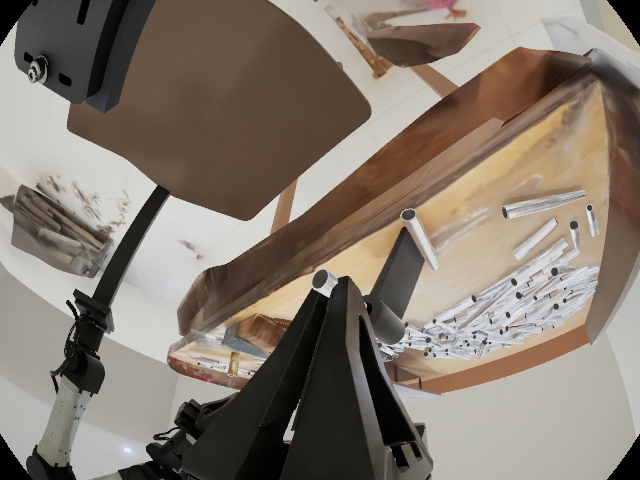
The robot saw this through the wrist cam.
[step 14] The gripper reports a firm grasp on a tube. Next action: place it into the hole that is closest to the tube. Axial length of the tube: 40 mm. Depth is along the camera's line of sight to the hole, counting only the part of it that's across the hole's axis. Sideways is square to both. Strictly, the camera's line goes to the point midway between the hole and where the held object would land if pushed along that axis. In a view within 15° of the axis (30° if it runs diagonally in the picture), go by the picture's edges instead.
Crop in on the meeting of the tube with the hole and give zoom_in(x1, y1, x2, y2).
zoom_in(340, 270, 440, 370)
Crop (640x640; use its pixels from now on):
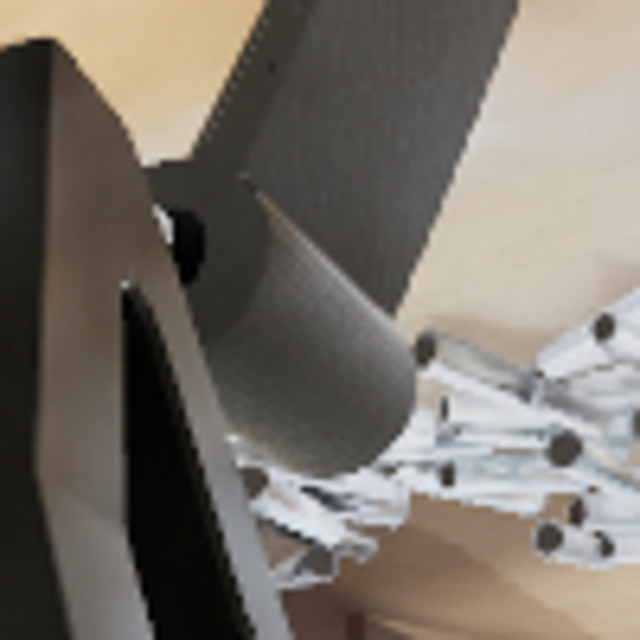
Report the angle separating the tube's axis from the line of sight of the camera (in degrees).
26
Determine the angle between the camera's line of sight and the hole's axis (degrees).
35
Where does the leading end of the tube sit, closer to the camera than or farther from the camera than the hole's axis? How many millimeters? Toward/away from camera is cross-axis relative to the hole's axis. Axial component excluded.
4.8 mm closer
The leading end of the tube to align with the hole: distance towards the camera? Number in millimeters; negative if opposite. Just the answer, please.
-4.8
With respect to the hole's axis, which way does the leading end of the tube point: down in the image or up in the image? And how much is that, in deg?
Hard to tell from this view: probably between 7 degrees up and 22 degrees down. A closer look or another angle would help.
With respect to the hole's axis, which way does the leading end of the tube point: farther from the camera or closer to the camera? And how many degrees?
Unclear from this view: somewhere between 4 degrees farther and 33 degrees farther. I'd look again from closer, or from another side.
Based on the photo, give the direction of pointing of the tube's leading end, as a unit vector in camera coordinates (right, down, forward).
[0.49, 0.47, 0.73]
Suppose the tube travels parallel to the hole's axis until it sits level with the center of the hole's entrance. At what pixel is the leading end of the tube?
[198, 292]
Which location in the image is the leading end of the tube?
[138, 243]
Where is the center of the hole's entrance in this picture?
[165, 256]
